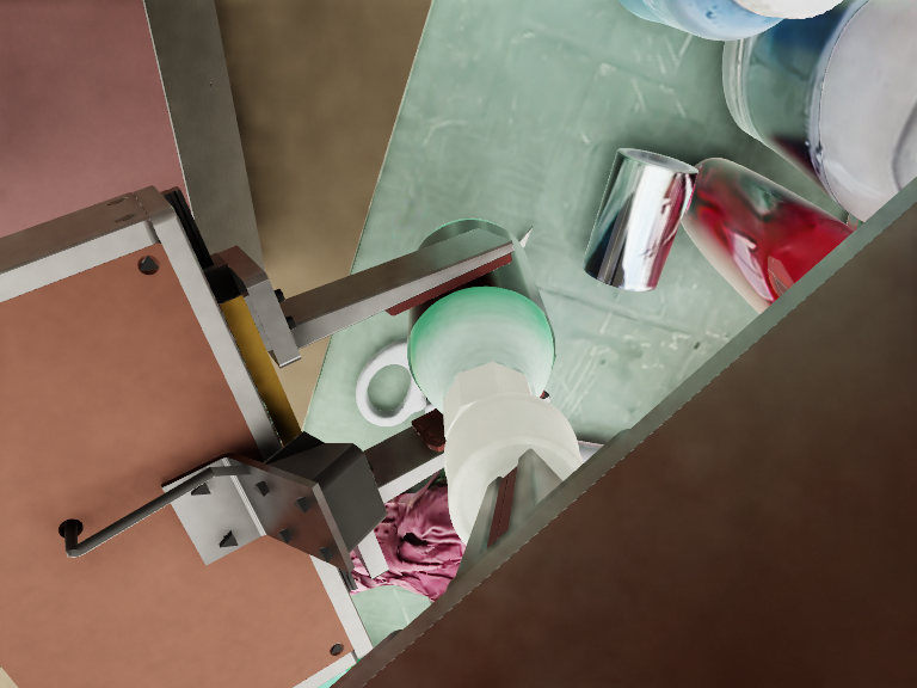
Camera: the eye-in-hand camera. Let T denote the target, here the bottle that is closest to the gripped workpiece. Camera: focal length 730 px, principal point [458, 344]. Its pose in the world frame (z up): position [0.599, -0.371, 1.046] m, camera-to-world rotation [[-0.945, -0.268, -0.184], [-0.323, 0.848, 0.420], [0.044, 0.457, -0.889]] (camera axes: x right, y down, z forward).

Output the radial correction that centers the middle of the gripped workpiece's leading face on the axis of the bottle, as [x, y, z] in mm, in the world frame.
[0.0, 6.5, 0.0]
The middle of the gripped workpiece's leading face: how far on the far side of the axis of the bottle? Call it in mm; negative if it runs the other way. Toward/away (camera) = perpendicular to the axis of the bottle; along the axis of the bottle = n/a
-6
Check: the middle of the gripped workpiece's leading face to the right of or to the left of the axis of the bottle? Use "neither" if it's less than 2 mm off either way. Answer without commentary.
right
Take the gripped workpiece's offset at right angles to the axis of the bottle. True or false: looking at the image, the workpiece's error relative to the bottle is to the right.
True
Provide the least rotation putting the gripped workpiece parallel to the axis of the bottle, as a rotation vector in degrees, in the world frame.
[-12, -6, 0]
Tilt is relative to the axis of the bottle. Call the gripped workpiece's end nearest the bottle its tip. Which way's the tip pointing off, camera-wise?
Away from the camera.
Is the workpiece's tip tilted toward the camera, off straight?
No.
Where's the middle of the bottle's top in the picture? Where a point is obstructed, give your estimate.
[495, 437]
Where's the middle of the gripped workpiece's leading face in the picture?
[510, 453]
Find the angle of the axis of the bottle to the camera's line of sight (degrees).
35°
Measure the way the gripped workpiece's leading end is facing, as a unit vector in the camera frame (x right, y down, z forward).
[-0.02, -0.24, 0.97]
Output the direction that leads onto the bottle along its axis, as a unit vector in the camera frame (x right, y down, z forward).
[-0.04, -0.46, 0.89]
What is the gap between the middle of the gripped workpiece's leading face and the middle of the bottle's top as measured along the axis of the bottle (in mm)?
16 mm
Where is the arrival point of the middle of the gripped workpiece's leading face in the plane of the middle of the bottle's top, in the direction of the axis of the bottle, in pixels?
[503, 417]
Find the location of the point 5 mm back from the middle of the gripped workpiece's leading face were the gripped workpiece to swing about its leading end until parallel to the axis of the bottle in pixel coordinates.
[512, 466]
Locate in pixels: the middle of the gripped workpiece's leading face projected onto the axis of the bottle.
[500, 474]
